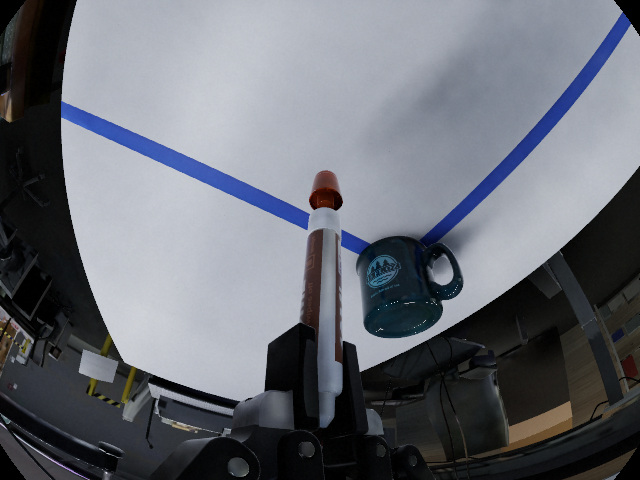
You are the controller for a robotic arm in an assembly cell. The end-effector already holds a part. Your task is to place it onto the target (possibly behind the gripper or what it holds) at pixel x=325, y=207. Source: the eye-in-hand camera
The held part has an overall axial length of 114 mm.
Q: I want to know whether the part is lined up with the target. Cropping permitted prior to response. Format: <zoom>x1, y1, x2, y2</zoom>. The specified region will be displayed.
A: <zoom>300, 180, 400, 280</zoom>
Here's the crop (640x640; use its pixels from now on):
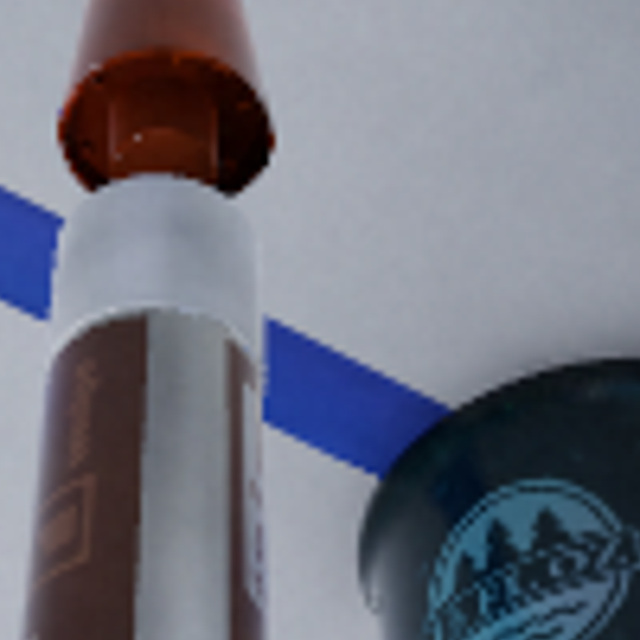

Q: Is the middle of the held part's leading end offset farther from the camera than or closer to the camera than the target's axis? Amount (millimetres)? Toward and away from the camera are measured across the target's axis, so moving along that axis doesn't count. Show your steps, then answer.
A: Leading end at (159, 254), target at (162, 174)
Gap along the axis ≈ 0.7 mm
Pushed straight on, it lands at (159, 249)
Its miss has a component of 75.2 px farther from the camera
Scale that way ≈ 9.21 px/mm
Offset = 75.2 / 9.21 = 8.2 mm
So: Farther, 8.2 mm

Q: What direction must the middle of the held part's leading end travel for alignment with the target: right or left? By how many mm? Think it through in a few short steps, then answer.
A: Leading end at (159, 254), target at (162, 174)
Gap along the axis ≈ 0.7 mm
Pushed straight on, it lands at (159, 249)
Its miss has a component of 1.9 px left
Scale that way ≈ 11.69 px/mm
Offset = 1.9 / 11.69 = 0.2 mm
So: Right, 0.2 mm
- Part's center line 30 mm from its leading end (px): (148, 516)
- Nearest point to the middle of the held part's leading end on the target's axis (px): (162, 179)
